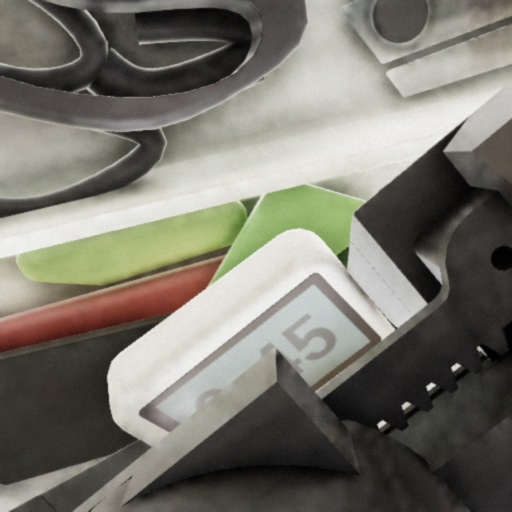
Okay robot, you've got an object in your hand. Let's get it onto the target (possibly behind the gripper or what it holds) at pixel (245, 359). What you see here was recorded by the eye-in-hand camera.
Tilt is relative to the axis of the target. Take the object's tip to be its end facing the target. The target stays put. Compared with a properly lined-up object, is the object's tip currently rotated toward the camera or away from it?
The tip is rotated 14° toward the camera.

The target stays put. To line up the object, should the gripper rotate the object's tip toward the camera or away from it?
Rotate the tip 14° away from the camera.

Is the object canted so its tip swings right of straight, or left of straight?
Left

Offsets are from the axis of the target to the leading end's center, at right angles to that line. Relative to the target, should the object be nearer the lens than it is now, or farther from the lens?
Farther

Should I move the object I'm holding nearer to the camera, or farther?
I should move it farther.
